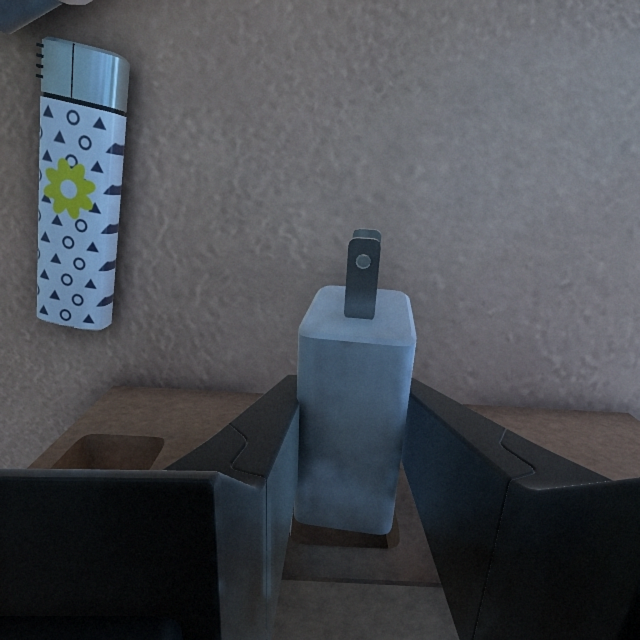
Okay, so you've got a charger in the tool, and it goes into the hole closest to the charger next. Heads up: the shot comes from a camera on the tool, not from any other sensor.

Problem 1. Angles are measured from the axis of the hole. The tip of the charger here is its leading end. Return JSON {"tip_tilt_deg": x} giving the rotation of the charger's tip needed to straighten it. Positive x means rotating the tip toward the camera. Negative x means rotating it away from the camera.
{"tip_tilt_deg": 3}

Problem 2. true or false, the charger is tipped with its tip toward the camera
false

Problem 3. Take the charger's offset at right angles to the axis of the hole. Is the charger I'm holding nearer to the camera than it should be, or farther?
It's farther than it should be.

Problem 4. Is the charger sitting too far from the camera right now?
Yes

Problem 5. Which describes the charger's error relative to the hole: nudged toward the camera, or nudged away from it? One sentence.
It's nudged away from the camera.

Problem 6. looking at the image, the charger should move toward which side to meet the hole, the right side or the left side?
the left side

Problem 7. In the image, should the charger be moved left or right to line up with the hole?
Left

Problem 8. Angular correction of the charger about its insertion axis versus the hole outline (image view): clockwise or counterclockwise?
counterclockwise

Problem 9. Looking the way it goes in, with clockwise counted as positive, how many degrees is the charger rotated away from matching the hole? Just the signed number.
+7

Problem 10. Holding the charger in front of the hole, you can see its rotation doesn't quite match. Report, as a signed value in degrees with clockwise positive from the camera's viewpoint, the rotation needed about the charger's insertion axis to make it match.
-7 degrees

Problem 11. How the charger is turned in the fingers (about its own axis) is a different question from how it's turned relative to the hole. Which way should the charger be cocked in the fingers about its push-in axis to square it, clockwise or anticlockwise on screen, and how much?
anticlockwise, 10°

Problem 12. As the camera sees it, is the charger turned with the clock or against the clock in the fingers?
with
